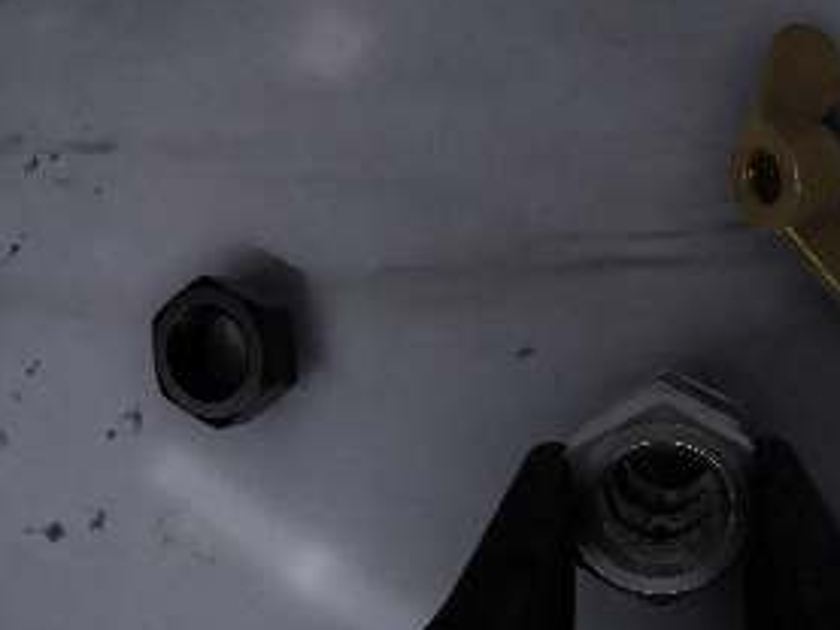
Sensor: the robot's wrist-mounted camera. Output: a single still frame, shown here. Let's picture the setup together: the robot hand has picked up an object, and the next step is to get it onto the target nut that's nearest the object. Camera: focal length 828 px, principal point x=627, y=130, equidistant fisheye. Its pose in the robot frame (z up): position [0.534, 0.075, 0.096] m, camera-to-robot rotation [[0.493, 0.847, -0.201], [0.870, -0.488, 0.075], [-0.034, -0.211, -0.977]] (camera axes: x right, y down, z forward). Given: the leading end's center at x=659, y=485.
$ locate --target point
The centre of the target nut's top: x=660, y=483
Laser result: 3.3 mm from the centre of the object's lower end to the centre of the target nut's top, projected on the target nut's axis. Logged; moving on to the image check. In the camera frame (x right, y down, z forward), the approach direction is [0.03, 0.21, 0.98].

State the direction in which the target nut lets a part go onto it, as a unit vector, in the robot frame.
[0.00, 0.00, -1.00]
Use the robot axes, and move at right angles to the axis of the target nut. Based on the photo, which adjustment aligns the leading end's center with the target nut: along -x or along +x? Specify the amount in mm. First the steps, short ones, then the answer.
Move right ≈ 0.2 mm, along [0.49, 0.87, 0.00]
Move toward the bottom of the picture ≈ 0.4 mm, along [0.87, -0.49, 0.00]
x: 0.2 × 0.49 + 0.4 × 0.87 = 0.4 mm
=> 0.4 mm +x
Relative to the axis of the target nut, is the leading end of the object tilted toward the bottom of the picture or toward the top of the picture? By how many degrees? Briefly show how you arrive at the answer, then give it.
Leading end at x=659, y=485
10 mm back along its center line: x=660, y=506
If it were straight, that would be at x=659, y=502
The difference has a component of 3.8 px toward the bottom of the picture
At about 7.82 px/mm, that's 3.8 / 7.82 = 0.5 mm
Its tail end leans asin(0.5 / 10) = 3° that way, so its leading end points toward the top of the picture
=> 3 degrees up
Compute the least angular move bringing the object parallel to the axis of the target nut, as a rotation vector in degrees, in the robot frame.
[-1, -3, 0]
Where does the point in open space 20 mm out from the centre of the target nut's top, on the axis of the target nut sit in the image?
x=661, y=519
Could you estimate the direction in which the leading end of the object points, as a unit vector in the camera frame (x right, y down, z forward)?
[0.02, 0.16, 0.99]
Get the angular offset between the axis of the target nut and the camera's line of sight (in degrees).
12
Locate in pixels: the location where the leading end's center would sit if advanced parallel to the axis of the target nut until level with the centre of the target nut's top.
x=659, y=480
